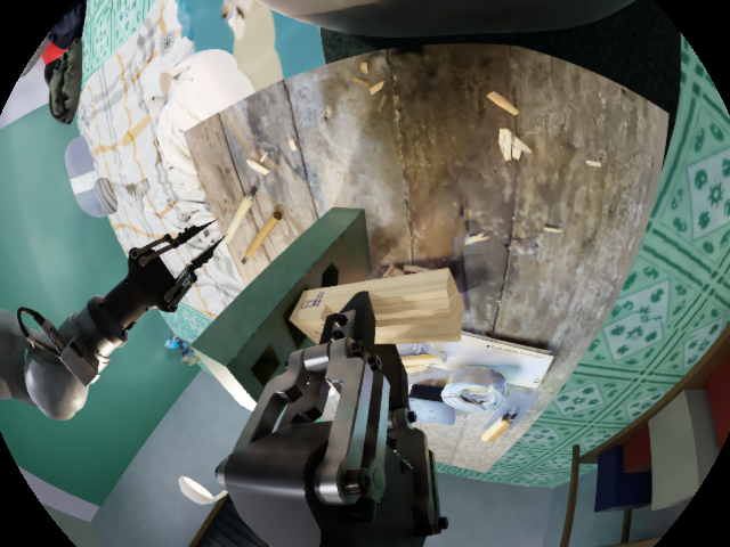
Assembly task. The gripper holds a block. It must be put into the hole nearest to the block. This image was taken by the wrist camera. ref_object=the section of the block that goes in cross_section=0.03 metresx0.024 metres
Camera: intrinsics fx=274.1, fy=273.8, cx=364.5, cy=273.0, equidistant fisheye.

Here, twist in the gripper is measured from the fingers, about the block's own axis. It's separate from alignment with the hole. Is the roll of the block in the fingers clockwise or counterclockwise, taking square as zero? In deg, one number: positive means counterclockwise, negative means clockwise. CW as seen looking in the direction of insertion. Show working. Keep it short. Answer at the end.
Across its leading end, its midline runs from (303, 332) to (316, 304)
Square in the fingers, that would run from (301, 330) to (318, 306)
So it's rolled about 11° counterclockwise
So: 11
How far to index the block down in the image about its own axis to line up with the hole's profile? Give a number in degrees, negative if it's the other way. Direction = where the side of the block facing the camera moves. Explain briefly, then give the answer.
Across its leading end, its midline runs from (303, 332) to (316, 304)
Matched to the hole, that would run from (301, 330) to (318, 306)
So it's rolled about 11° down in the image
So: -11
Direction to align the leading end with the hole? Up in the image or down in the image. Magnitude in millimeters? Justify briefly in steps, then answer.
Leading end at (310, 318), hole at (301, 319)
Gap along the axis ≈ 7.3 mm
Pushed straight in, it lands at (301, 315)
Its miss has a component of 3.3 px up in the image
Scale that way ≈ 1.41 px/mm
Offset = 3.3 / 1.41 = 2.3 mm
So: Down, 2.3 mm
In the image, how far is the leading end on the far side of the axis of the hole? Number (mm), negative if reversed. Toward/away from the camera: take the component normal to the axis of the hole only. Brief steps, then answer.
Leading end at (310, 318), hole at (301, 319)
Gap along the axis ≈ 7.3 mm
Pushed straight in, it lands at (301, 315)
Its miss has a component of 0.8 px towards the camera
Scale that way ≈ 0.76 px/mm
Offset = 0.8 / 0.76 = 1.1 mm
So: -1.1
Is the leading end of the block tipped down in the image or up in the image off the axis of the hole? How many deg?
Down, 13°
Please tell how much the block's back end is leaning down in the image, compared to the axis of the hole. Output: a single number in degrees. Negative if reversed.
-13
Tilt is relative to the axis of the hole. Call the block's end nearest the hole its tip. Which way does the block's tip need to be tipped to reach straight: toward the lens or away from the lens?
Toward the lens, by 16°.
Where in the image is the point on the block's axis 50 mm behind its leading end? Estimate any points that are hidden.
(370, 313)
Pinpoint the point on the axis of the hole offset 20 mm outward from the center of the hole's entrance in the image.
(325, 325)
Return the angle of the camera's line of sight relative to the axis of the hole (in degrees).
58°
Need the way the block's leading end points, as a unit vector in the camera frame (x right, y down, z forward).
[-0.83, 0.15, 0.54]
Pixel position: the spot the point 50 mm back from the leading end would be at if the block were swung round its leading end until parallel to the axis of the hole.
(378, 335)
